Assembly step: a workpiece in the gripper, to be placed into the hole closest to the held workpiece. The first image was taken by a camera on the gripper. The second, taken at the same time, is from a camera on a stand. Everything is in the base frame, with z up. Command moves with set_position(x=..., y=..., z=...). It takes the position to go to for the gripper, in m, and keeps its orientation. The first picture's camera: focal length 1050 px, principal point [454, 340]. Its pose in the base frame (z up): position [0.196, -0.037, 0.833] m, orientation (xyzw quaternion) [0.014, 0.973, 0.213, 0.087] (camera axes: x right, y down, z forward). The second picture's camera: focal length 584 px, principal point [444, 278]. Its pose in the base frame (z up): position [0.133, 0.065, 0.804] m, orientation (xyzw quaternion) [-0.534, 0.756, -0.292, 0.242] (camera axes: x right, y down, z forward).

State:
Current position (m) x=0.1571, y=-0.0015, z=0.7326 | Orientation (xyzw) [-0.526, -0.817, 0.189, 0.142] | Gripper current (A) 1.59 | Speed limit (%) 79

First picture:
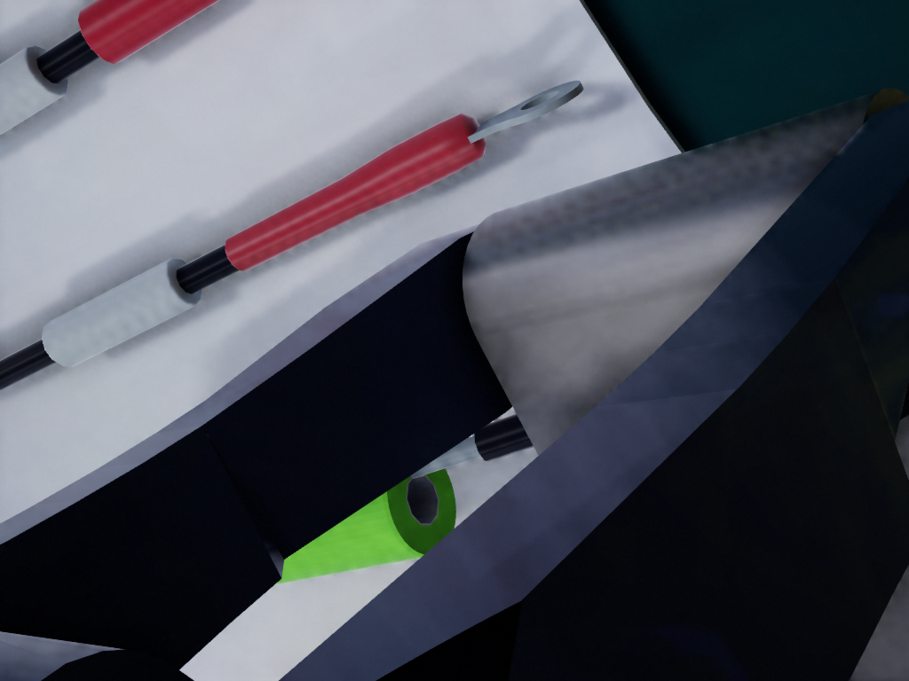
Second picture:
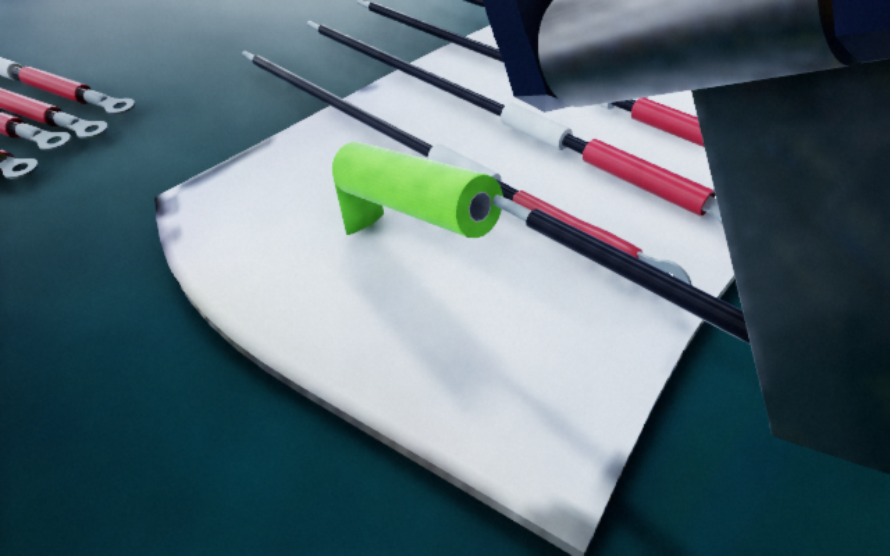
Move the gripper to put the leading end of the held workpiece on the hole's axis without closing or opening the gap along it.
set_position(x=0.1554, y=0.0024, z=0.7330)
